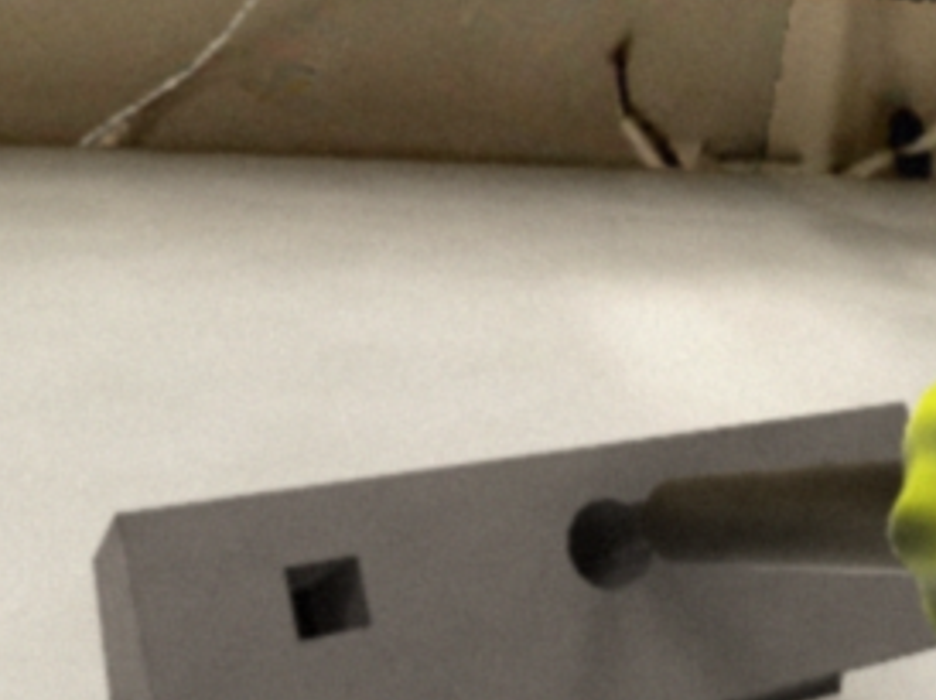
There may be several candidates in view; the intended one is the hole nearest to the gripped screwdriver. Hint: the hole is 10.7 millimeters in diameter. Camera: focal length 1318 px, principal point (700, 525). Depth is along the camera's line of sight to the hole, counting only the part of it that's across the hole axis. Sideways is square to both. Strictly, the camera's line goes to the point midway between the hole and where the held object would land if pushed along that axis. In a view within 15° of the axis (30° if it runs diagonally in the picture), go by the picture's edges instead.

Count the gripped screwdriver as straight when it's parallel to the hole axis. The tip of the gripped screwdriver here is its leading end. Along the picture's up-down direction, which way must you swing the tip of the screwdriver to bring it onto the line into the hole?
Downward

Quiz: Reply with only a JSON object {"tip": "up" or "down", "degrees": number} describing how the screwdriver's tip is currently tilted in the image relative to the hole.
{"tip": "up", "degrees": 9.8}

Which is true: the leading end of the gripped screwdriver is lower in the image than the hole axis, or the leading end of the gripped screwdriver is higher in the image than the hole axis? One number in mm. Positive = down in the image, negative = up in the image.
-2.0

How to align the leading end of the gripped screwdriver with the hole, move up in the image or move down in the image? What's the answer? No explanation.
Down

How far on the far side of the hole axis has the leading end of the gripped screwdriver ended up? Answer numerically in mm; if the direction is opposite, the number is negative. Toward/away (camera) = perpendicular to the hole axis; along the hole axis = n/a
+1.1
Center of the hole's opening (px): (610, 544)
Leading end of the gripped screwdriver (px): (616, 522)
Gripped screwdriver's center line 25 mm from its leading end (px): (732, 519)
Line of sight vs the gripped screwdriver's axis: 26.3°
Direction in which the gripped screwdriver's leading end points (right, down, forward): [-0.50, 0.01, 0.87]
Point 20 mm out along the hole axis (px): (695, 510)
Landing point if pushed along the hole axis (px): (611, 524)
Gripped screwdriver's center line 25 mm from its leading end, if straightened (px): (727, 473)
